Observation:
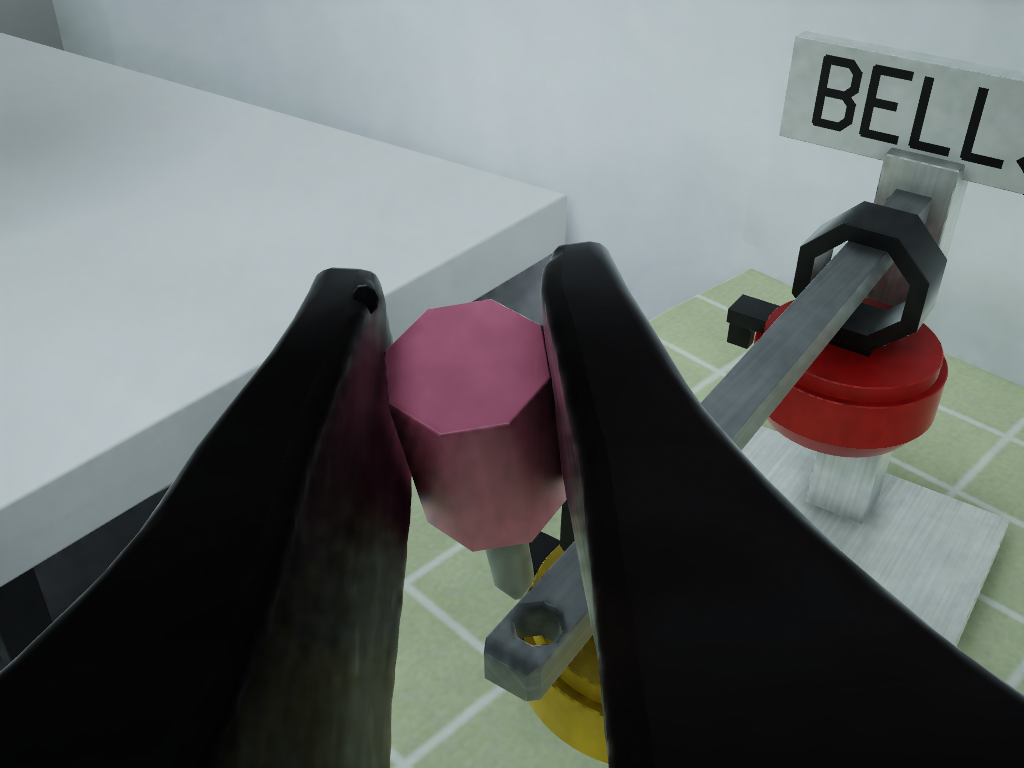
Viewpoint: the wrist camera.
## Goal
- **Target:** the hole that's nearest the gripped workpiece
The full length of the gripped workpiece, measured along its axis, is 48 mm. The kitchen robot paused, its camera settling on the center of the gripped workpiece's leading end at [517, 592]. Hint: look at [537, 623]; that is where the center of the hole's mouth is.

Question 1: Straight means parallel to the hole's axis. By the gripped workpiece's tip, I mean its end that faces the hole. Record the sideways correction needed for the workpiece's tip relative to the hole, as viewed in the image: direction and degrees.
Left, 6°
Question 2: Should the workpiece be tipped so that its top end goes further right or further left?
right
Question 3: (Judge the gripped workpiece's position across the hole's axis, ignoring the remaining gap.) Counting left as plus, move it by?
-3 mm
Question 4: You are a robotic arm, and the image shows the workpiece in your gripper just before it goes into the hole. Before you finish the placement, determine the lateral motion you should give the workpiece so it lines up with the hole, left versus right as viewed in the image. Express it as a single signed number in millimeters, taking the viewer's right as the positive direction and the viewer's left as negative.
+3 mm
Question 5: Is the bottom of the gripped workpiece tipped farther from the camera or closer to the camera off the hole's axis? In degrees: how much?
farther, 18 degrees
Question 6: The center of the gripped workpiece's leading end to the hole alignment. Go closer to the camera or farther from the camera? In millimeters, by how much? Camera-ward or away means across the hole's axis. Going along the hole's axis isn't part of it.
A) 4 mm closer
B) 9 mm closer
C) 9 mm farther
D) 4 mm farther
D
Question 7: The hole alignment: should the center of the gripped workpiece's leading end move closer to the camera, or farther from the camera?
farther
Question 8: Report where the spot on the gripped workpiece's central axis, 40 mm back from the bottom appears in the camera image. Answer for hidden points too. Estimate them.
[477, 412]
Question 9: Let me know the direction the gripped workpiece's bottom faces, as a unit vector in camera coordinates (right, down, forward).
[0.10, 0.60, 0.80]
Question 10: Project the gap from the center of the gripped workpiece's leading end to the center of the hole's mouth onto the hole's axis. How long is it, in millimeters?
10 mm
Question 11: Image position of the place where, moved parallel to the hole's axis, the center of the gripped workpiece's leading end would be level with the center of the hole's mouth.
[516, 647]
